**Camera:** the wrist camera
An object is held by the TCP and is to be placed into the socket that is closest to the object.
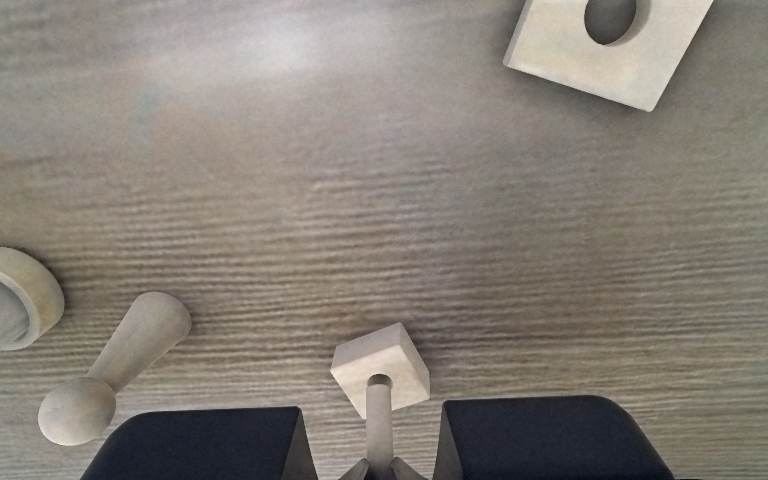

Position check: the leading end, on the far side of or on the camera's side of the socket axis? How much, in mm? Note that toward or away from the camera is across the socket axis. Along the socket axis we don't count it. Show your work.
Leading end at x=378, y=387, socket at x=380, y=384
Gap along the axis ≈ 11.7 mm
Pushed straight in, it lands at x=380, y=365
Its miss has a component of 18.8 px towards the camera
Scale that way ≈ 2.02 px/mm
Offset = 18.8 / 2.02 = 9.3 mm
So: Camera's side, 9.3 mm
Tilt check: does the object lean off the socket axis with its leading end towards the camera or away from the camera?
Towards
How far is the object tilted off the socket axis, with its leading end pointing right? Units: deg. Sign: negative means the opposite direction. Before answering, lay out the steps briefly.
Leading end at x=378, y=387
20 mm back along its center line: x=379, y=448
If it were straight, that would be at x=373, y=433
The difference has a component of 7.6 px right
At about 3.11 px/mm, that's 7.6 / 3.11 = 2.4 mm
Its back end leans asin(2.4 / 20) = 7° that way, so its leading end points left
So: -7
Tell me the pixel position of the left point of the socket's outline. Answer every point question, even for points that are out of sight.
x=367, y=383
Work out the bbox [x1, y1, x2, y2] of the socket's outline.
[367, 374, 392, 394]
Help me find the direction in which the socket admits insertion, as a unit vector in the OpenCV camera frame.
[0.06, -0.42, 0.90]
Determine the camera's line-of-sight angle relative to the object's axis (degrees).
70 degrees
